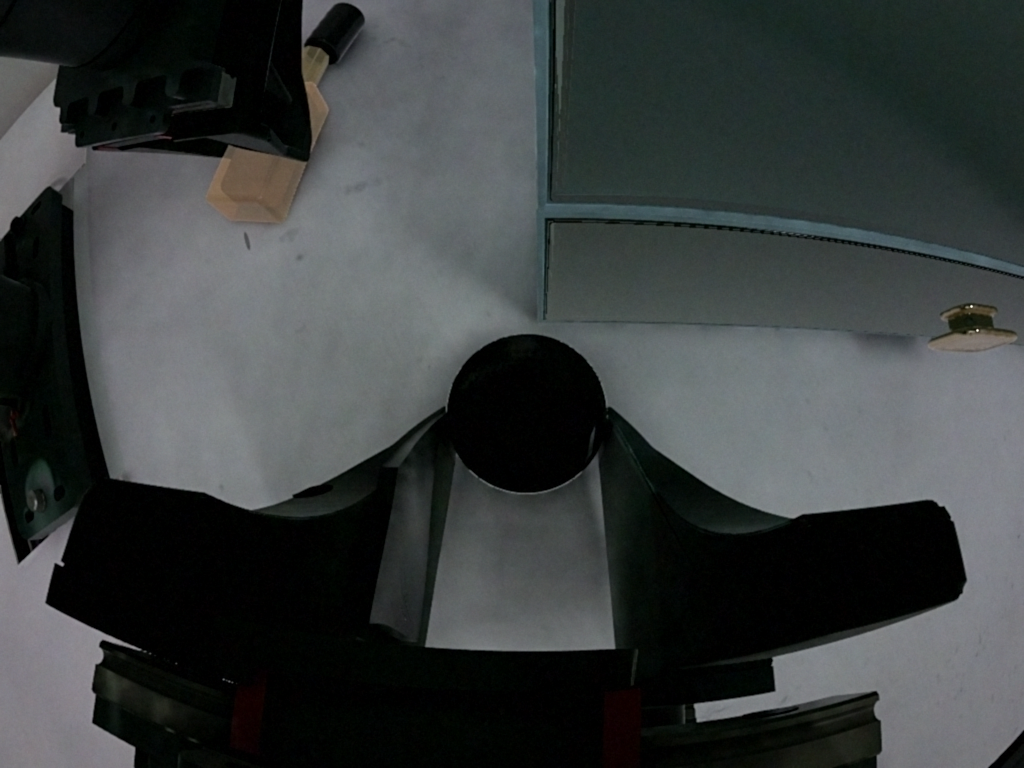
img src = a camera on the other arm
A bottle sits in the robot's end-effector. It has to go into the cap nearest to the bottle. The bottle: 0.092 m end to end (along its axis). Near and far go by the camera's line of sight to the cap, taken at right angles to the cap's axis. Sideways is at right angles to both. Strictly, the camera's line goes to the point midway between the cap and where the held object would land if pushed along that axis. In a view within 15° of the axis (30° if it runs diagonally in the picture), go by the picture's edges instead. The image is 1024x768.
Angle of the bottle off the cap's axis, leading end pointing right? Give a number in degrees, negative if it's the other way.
-5

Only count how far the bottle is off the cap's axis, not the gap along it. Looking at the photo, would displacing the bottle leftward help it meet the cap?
No

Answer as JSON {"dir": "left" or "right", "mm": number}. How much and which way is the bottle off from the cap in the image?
{"dir": "left", "mm": 2}

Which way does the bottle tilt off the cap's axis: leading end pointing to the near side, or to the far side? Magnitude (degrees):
far side, 5 degrees

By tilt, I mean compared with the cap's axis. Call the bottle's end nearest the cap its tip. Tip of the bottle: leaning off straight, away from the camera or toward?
Away

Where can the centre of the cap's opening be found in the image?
(321,52)

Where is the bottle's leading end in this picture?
(314,56)

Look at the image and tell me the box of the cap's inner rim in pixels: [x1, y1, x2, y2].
[305, 40, 336, 63]

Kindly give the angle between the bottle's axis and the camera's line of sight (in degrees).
51 degrees

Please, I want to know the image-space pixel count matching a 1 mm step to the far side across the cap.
1.1

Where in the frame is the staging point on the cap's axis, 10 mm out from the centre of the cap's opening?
(311,65)

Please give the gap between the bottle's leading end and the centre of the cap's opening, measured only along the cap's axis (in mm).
4 mm

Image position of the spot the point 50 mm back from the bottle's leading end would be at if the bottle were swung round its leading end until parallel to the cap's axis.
(265,132)

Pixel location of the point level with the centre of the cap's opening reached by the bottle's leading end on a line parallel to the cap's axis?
(317,51)

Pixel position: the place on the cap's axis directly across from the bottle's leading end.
(317,57)
